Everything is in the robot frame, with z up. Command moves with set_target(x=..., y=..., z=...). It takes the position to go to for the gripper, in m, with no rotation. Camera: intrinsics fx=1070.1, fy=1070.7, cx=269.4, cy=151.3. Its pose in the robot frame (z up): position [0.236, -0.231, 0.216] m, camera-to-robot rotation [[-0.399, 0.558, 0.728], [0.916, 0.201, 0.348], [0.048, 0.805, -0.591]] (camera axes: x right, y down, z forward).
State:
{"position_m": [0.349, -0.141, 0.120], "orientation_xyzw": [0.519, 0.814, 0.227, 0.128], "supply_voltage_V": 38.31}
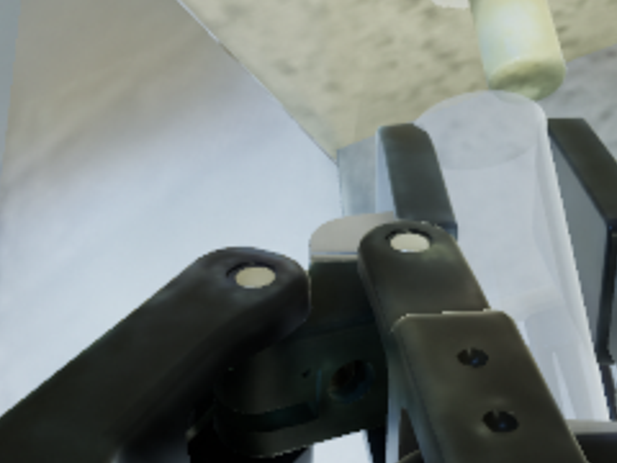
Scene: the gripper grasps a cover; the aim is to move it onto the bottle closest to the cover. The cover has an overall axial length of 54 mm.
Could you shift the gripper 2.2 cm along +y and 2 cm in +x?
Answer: set_target(x=0.369, y=-0.119, z=0.120)

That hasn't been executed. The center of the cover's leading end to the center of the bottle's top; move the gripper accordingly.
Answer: set_target(x=0.340, y=-0.136, z=0.116)
